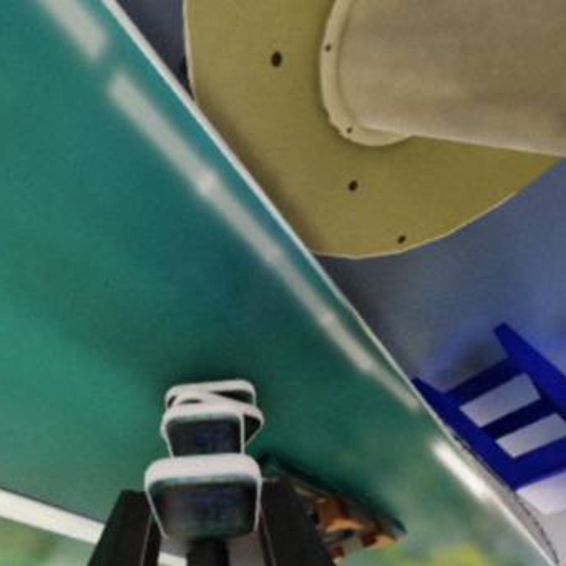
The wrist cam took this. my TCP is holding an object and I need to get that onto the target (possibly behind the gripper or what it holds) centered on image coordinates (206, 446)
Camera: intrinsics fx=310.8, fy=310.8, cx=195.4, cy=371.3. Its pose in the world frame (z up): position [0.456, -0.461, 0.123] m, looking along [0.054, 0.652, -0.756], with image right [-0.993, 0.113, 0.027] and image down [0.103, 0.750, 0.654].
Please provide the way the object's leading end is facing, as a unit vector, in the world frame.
[-0.01, 0.01, -1.00]

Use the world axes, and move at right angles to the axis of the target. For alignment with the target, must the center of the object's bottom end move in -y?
No

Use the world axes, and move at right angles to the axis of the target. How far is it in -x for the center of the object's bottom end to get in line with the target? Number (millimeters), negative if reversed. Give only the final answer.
0.2

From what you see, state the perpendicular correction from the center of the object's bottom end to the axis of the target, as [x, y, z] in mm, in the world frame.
[-0.2, 19.3, 0.0]

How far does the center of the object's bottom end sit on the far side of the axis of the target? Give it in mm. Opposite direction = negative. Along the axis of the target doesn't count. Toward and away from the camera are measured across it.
-19.2

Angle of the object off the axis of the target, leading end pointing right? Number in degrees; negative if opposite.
0

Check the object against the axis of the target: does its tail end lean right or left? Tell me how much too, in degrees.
0°

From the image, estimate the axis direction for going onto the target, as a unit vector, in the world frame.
[0.00, 0.00, -1.00]

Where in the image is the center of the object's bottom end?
(204, 484)

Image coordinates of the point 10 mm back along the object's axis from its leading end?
(206, 510)

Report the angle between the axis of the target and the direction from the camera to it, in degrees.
54°

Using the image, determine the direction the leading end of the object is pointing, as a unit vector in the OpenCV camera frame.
[-0.02, -0.65, 0.76]

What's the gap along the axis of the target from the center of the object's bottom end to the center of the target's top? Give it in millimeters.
30.6 mm

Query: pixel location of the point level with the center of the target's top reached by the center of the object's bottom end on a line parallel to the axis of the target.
(201, 420)

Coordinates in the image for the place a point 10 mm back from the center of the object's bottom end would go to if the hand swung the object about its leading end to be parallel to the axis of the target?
(206, 510)

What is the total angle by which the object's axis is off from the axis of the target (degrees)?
1°
